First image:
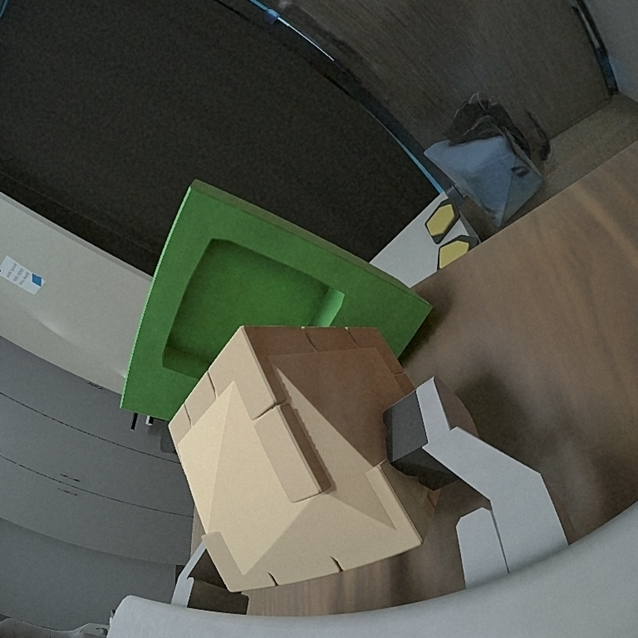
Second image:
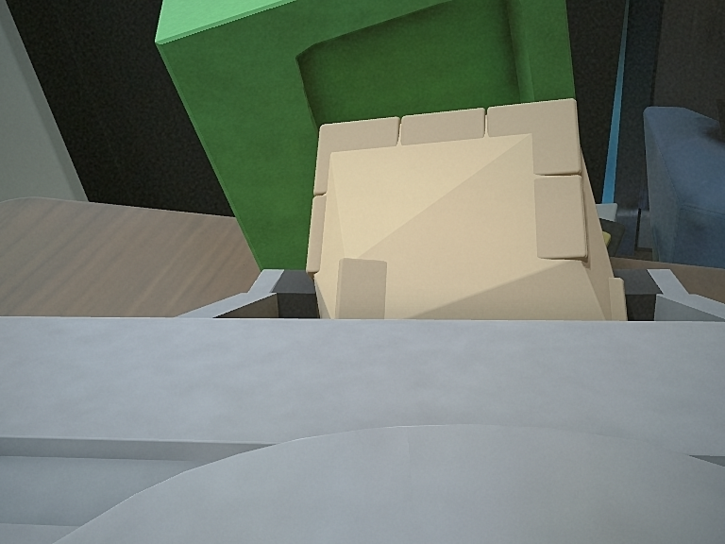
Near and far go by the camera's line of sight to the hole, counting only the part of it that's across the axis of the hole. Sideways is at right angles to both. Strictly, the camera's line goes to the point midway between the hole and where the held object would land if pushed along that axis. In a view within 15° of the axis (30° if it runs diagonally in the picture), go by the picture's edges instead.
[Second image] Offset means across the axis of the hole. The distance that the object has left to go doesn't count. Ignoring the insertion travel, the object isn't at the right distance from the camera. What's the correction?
Bring it closer to the camera.
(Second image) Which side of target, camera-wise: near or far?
Far.
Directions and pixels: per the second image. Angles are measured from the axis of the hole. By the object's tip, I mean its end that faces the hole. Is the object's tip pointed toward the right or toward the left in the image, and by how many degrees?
Toward the right, 21.5°
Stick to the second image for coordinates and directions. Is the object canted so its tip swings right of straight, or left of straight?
Right
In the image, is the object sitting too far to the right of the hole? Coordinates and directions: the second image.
Yes
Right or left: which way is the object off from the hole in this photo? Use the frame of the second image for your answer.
It's off to the right.
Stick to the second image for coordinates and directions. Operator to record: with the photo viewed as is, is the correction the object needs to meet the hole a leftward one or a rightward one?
Leftward
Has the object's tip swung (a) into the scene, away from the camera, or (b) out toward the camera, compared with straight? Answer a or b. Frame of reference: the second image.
b
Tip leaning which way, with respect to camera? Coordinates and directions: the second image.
Toward the camera.
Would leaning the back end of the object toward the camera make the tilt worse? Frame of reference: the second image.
No
